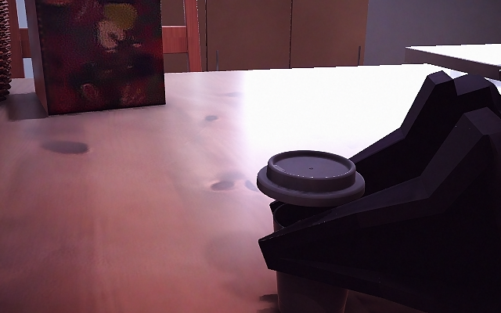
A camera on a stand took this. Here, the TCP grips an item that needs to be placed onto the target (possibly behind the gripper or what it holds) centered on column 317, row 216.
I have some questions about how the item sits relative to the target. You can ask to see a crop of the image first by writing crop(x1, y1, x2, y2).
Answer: crop(200, 103, 410, 313)
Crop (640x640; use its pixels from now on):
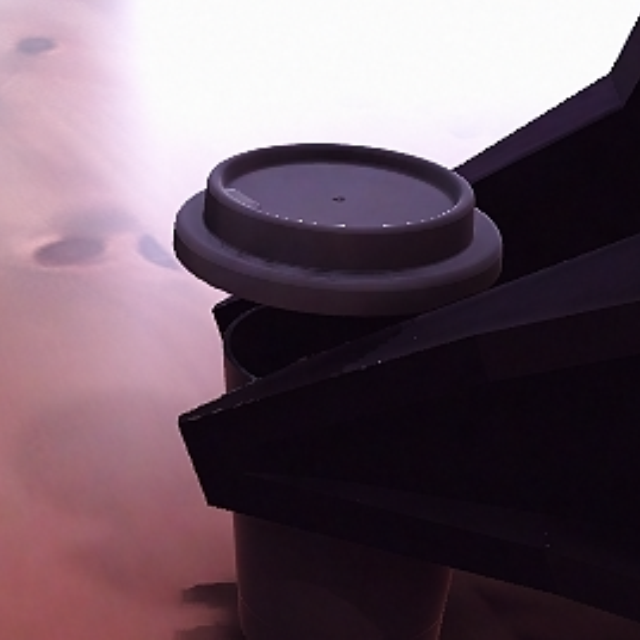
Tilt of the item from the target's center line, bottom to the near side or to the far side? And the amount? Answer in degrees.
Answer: Near side, 0.2°
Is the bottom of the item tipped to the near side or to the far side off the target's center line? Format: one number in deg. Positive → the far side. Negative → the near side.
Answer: -0.2
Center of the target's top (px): [357, 346]
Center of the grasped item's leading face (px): [335, 250]
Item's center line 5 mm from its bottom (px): [338, 208]
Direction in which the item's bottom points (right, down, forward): [-0.03, 0.95, 0.32]
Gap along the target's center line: 12 mm
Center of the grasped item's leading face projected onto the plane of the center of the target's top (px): [330, 344]
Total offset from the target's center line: 3 mm
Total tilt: 0.8°
